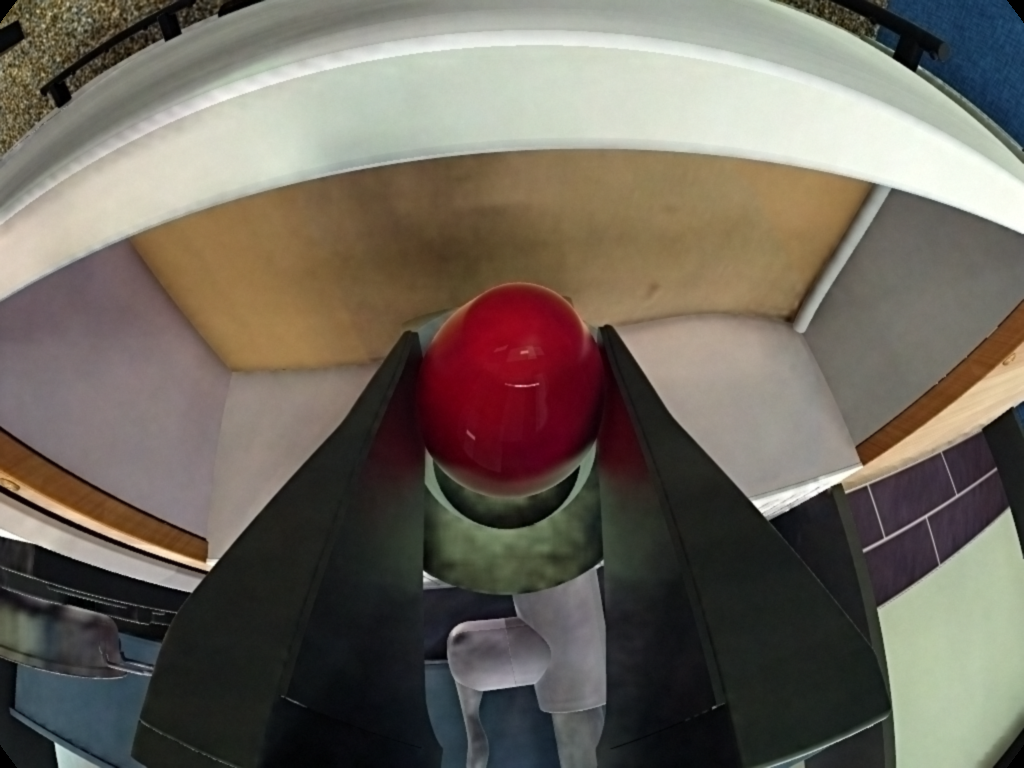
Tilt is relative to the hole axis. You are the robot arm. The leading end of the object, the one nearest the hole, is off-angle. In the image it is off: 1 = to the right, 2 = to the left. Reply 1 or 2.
2
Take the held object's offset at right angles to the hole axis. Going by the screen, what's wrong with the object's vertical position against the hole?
It's high
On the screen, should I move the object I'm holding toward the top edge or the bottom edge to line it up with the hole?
bottom
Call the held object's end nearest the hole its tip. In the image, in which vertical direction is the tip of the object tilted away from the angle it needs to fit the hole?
Down
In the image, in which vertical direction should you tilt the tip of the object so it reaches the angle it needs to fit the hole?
Up
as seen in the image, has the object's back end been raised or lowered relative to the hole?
it's been raised.
